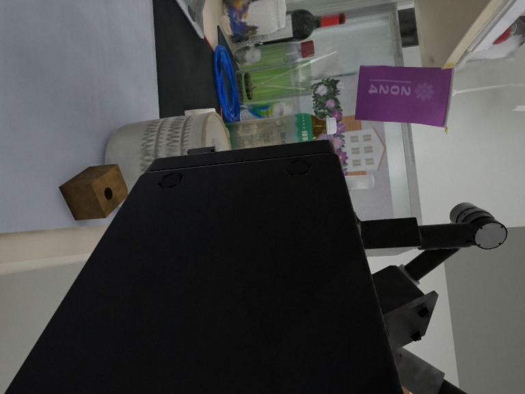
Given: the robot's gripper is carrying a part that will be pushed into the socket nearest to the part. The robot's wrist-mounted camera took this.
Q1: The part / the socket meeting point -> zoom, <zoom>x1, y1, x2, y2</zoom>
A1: <zoom>60, 150, 160, 250</zoom>
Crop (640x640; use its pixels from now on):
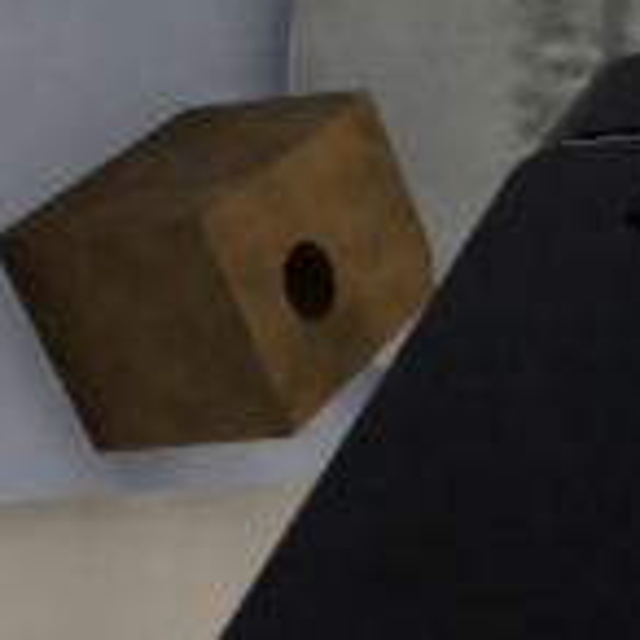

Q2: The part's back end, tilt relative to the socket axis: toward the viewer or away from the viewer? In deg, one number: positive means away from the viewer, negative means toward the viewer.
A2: -3

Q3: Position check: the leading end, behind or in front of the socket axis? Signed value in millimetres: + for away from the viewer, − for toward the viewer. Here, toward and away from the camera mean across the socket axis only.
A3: 2.7

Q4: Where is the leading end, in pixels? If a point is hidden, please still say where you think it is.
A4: (450, 269)

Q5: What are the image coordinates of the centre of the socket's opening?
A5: (310, 281)

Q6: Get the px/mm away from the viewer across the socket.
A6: 6.2

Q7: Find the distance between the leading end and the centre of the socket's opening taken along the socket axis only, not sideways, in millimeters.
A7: 14.2

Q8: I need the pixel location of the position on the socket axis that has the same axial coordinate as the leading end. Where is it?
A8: (435, 269)
